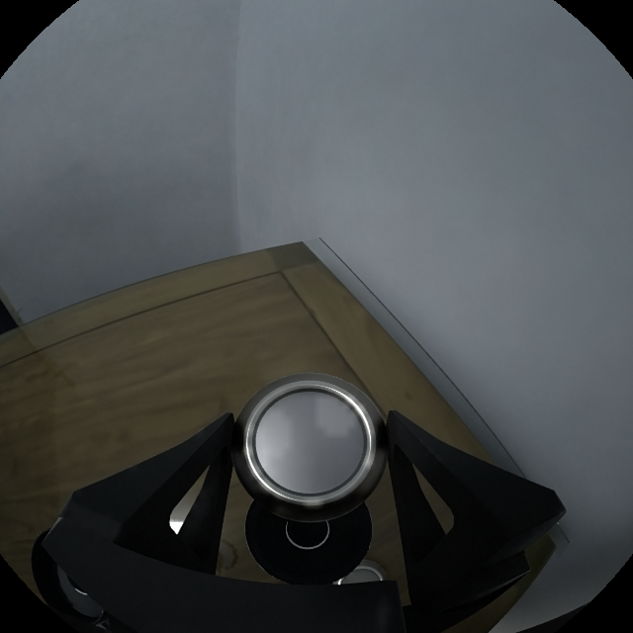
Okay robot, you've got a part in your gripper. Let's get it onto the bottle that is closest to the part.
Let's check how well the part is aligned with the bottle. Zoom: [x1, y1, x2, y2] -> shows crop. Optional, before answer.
[160, 243, 550, 633]
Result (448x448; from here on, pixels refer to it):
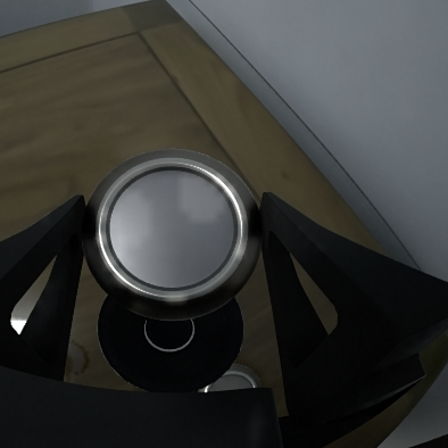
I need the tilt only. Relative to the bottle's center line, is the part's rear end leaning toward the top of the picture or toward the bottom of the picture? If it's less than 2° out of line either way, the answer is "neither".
Down
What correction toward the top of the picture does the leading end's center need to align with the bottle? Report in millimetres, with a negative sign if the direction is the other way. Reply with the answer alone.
-34.7
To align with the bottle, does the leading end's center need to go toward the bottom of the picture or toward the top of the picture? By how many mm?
34.7 mm down
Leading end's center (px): (171, 233)
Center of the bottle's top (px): (171, 328)
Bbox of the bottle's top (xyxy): [96, 261, 244, 395]
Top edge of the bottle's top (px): (172, 261)
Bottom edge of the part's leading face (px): (171, 320)
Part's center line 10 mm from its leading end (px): (171, 227)
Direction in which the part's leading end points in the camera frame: [-0.02, 0.62, 0.78]
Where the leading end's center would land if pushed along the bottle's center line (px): (168, 250)
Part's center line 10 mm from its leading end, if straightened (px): (173, 224)
